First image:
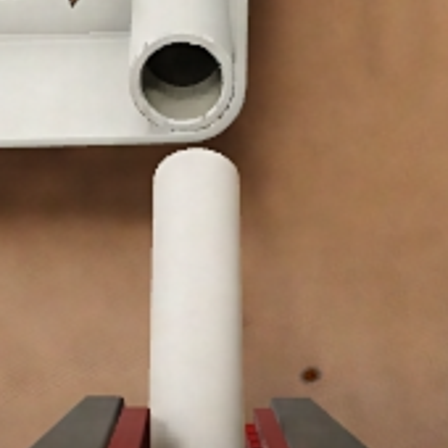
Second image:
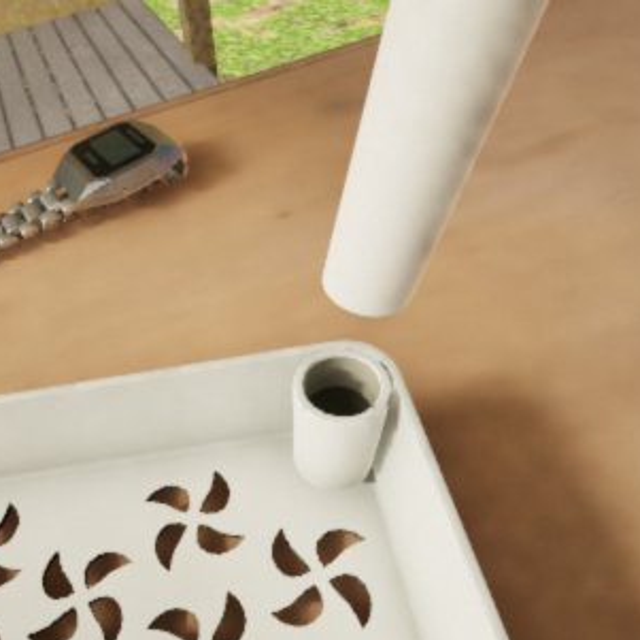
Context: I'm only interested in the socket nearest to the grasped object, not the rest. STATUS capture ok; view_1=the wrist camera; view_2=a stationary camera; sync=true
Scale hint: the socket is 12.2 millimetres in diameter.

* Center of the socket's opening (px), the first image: (182, 84)
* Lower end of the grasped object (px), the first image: (196, 180)
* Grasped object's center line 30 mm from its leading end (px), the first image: (196, 359)
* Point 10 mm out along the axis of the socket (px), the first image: (181, 126)
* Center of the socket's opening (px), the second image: (342, 383)
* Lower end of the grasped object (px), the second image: (366, 286)
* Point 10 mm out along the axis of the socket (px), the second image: (347, 343)
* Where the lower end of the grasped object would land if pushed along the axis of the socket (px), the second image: (352, 372)
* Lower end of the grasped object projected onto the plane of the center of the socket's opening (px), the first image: (195, 98)
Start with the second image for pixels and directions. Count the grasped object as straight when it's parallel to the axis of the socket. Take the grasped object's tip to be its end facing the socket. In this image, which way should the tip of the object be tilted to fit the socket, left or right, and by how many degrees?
Right, 8 degrees
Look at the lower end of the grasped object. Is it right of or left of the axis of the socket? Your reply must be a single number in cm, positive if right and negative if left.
0.14
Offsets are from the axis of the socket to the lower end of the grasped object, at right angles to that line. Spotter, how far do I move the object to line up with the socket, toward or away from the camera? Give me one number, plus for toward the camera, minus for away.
+2.7 mm
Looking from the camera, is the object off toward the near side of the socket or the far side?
Far side
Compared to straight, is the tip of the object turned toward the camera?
Yes
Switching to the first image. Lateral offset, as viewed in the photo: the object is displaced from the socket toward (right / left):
Right
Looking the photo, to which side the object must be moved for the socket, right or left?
Left
